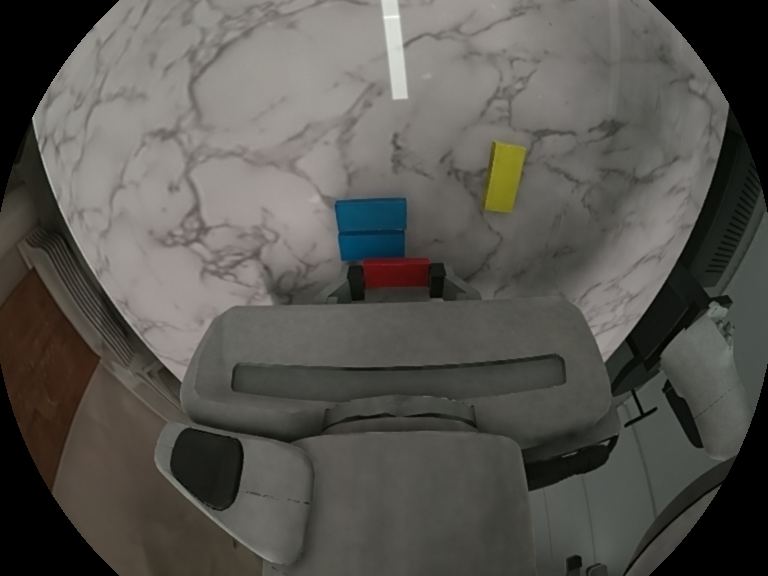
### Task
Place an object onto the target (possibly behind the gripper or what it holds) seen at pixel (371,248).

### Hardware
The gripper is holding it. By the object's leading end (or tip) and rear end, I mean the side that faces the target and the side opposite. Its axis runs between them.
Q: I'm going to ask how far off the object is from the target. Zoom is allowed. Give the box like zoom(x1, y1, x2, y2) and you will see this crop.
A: zoom(270, 170, 480, 380)
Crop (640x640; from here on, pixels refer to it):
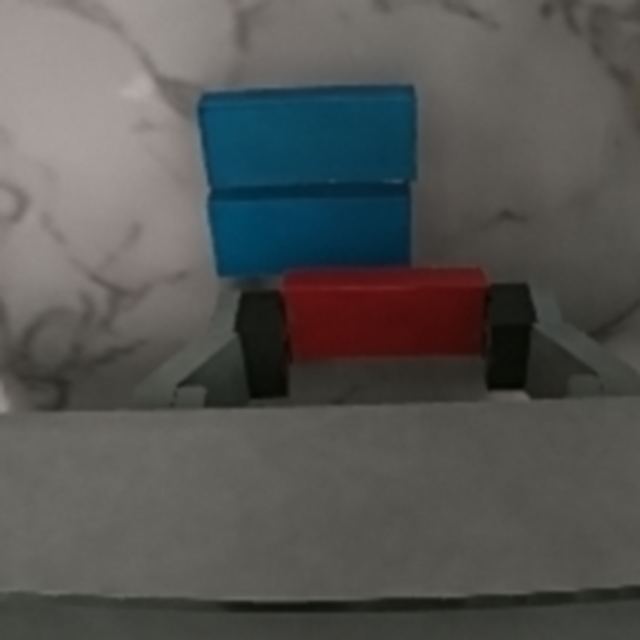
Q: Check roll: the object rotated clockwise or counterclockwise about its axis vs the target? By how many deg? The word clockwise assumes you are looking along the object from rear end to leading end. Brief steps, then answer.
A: Across its leading end, its midline runs from (287, 304) to (481, 301)
Matched to the target, that would run from (287, 304) to (481, 301)
So it's rolled about 0°
So: 0°
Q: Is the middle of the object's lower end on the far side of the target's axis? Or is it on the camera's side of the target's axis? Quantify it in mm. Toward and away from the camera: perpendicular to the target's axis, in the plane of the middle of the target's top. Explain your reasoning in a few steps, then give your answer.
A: Leading end at (384, 302), target at (310, 238)
Gap along the axis ≈ 4.3 mm
Pushed straight on, it lands at (384, 291)
Its miss has a component of 51.0 px away from the camera
Scale that way ≈ 3.71 px/mm
Offset = 51.0 / 3.71 = 13.7 mm
So: 13.7 mm to the far side
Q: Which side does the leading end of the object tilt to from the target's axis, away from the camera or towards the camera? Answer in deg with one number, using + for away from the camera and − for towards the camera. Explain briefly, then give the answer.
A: Leading end at (384, 302)
10 mm back along its center line: (385, 331)
If it were straight, that would be at (385, 332)
The difference has a component of 0.3 px towards the camera
At about 3.63 px/mm, that's 0.3 / 3.63 = 0.1 mm
Its rear end leans asin(0.1 / 10) = 1° that way, so its leading end points away from the camera
So: 1
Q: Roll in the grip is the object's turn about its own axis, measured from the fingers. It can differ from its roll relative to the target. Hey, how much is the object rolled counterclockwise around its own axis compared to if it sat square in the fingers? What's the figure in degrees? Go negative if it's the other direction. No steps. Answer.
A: -1
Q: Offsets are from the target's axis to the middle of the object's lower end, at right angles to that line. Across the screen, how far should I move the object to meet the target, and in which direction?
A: 16.4 mm to the left
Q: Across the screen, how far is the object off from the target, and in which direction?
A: 16.4 mm to the right
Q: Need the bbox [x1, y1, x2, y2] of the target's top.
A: [204, 196, 412, 279]
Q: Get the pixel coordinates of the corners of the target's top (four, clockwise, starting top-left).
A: (204, 202), (412, 196), (411, 274), (216, 279)
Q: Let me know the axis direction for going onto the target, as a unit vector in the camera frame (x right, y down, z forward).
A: [0.01, -0.67, 0.74]
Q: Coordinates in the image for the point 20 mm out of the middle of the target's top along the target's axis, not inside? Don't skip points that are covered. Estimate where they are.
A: (305, 295)
